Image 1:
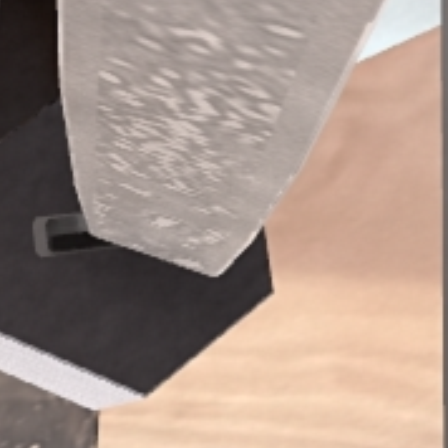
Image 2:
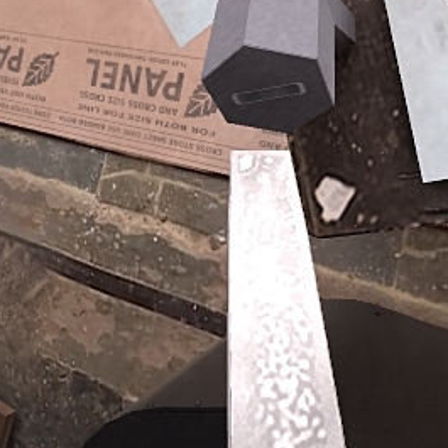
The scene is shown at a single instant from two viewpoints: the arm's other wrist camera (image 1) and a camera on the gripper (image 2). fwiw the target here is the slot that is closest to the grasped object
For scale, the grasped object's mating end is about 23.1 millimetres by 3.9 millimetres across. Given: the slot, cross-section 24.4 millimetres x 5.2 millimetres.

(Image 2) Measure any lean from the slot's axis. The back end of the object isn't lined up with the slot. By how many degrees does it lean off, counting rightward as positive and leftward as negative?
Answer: +10°
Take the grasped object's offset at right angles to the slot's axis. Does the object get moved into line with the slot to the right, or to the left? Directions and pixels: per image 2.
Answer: right
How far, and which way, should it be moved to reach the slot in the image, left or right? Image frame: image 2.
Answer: 1 mm right
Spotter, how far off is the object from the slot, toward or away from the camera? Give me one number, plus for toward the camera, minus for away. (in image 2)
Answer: +6 mm
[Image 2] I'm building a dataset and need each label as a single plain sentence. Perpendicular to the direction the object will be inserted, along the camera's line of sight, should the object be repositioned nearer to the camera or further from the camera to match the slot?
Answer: It should be repositioned further from the camera.
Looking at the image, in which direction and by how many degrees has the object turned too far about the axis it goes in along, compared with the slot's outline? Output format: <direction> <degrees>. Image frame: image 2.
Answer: clockwise 27
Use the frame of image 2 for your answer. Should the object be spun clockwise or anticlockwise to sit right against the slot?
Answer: anticlockwise
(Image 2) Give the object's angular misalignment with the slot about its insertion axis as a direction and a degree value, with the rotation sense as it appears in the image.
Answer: clockwise 27 deg
